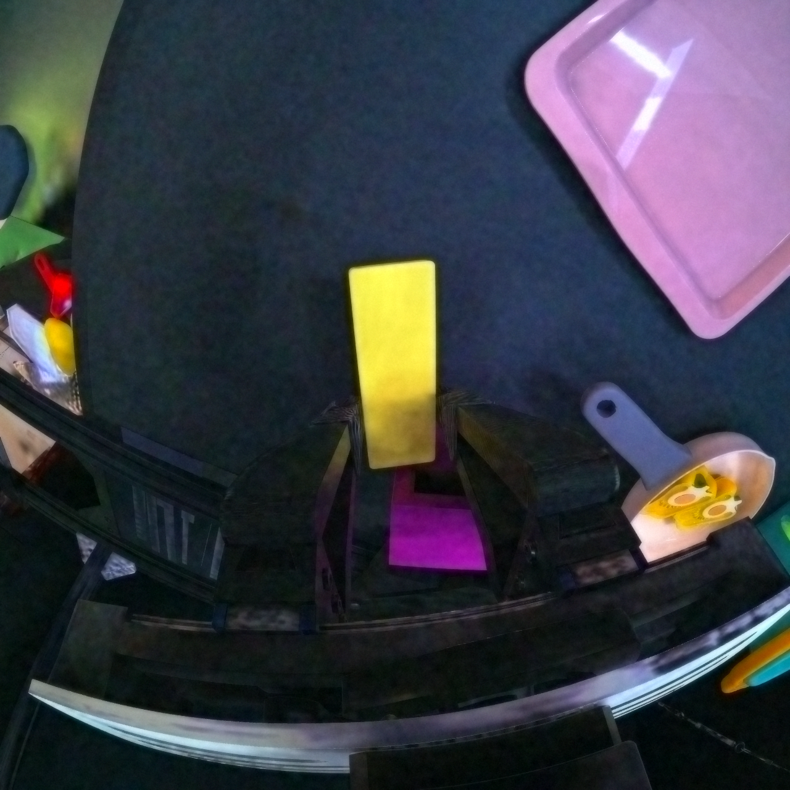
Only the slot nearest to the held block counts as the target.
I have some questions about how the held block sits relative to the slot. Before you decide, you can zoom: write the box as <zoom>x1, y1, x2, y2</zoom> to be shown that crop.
<zoom>270, 250, 680, 660</zoom>
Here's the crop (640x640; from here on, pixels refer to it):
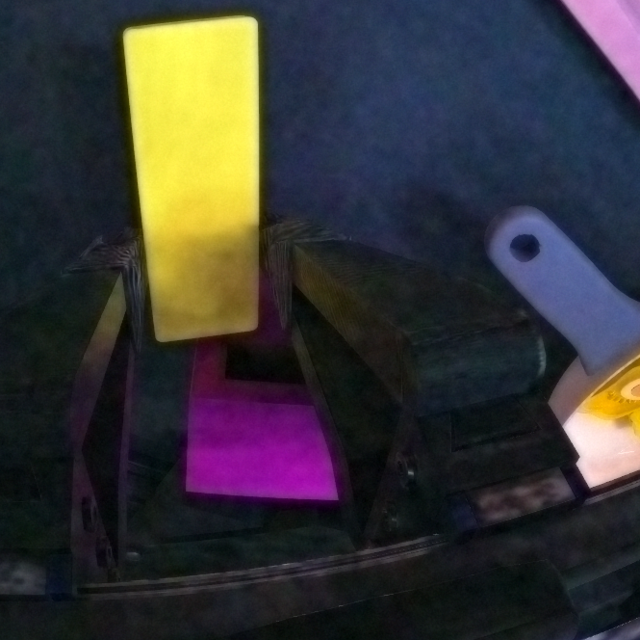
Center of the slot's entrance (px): (281, 364)
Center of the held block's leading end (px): (204, 326)
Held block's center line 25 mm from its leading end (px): (199, 241)
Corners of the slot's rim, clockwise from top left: (227, 343), (333, 350), (337, 386), (224, 378)
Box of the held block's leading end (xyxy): [153, 308, 258, 345]
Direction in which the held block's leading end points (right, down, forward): [0.06, 0.88, 0.48]
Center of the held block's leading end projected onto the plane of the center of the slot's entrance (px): (204, 337)
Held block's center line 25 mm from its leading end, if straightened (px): (209, 247)
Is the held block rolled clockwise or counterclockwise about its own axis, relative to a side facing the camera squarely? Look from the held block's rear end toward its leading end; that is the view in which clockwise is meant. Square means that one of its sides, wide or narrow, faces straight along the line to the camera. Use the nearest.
Counterclockwise
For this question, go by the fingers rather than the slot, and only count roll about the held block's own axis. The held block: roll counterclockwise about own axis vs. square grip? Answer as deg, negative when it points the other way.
2.6
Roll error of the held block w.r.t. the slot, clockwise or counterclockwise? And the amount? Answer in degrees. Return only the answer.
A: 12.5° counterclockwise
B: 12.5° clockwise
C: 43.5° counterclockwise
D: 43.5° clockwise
A
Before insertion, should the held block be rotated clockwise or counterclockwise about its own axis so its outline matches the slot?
Clockwise
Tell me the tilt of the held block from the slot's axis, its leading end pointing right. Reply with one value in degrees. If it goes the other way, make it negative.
5.6
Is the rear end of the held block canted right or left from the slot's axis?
Left
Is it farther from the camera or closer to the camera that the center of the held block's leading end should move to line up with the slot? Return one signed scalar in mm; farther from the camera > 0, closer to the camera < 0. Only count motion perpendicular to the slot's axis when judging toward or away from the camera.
-6
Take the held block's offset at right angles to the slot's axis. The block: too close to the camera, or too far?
Too far
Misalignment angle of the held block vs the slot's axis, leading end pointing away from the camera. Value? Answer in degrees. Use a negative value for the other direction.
-5.1
